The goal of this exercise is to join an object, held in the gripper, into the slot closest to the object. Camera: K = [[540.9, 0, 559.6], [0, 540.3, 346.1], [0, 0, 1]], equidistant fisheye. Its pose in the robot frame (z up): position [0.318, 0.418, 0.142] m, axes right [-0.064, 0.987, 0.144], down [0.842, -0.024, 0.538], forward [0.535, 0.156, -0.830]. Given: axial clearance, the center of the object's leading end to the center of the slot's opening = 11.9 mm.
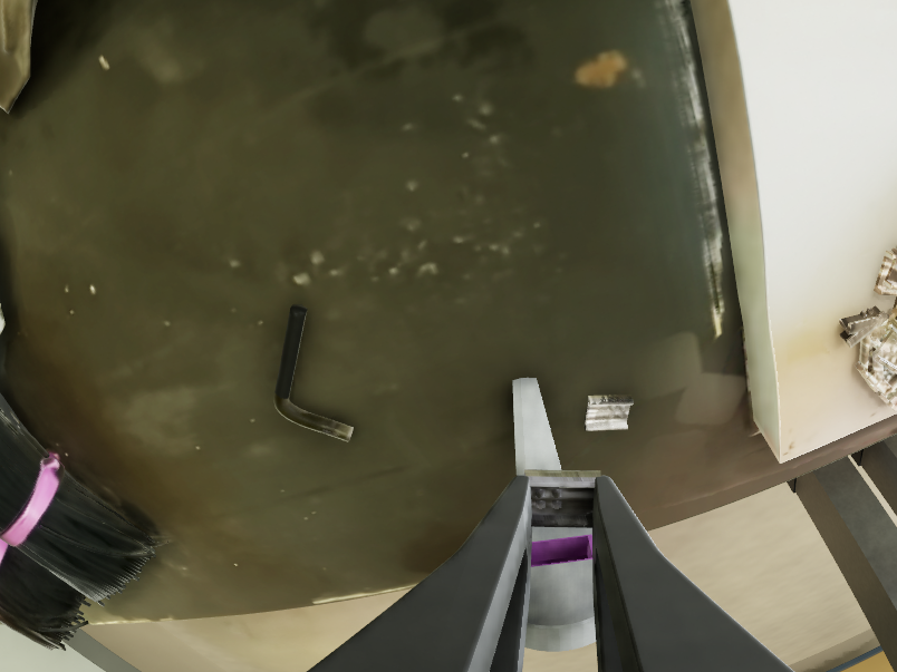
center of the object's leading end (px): (562, 523)
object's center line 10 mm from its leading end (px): (562, 488)
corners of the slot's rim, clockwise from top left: (512, 545), (587, 535), (592, 557), (515, 567)
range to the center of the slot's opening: 12.7 cm
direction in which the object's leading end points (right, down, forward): [0.01, 0.89, 0.45]
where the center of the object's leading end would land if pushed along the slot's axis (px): (563, 554)
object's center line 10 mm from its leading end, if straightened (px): (561, 492)

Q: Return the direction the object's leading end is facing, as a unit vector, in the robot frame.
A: [0.99, 0.06, 0.11]

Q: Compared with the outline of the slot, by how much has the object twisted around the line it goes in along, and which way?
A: Clockwise, 10°.

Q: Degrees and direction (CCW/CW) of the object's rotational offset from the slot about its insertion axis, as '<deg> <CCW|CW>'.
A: 10 CW

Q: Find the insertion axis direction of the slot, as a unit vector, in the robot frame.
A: [1.00, 0.09, 0.00]

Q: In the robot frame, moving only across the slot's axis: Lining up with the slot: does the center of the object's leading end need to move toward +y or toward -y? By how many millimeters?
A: -y, 2 mm

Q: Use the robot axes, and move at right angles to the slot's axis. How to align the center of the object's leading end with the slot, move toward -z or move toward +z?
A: -z

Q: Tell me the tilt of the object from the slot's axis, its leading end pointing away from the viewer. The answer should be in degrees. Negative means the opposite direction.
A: -6

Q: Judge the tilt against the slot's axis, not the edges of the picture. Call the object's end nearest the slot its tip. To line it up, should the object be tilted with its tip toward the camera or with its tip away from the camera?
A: Tilt it 6° with its tip away from the camera.

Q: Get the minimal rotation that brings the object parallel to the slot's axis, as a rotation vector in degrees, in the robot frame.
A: [-1, 6, 2]

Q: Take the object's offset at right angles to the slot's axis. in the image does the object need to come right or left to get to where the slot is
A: left

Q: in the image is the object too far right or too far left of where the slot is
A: too far right

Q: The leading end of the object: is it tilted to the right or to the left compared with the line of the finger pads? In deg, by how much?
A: 0°

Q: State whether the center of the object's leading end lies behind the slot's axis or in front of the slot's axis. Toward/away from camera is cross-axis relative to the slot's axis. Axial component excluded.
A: in front

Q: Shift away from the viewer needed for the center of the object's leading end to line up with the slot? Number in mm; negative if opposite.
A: 1
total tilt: 6°
